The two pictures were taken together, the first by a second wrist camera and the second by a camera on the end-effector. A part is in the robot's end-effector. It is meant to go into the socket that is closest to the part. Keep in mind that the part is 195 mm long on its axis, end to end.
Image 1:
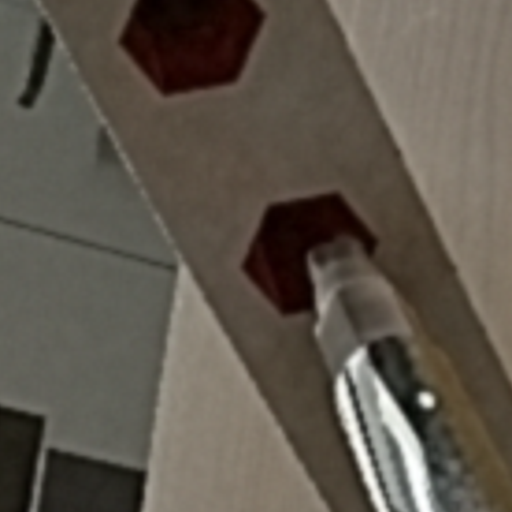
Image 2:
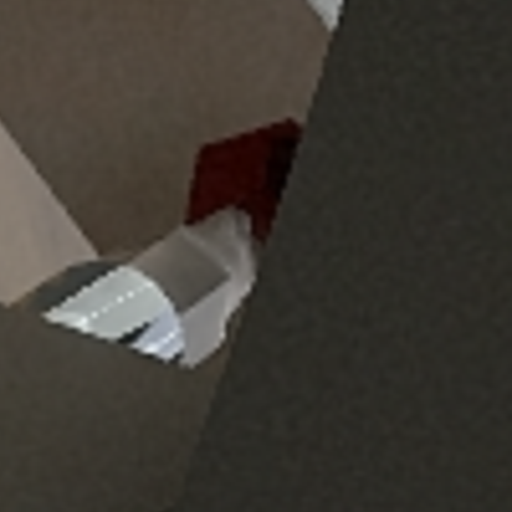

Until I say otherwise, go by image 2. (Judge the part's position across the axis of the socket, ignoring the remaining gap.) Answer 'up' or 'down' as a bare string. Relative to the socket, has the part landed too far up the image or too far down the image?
down
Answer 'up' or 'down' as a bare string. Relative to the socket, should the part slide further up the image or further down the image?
up
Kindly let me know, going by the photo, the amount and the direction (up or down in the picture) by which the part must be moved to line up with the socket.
Up, 1 mm
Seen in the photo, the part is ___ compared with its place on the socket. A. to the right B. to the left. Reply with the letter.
B
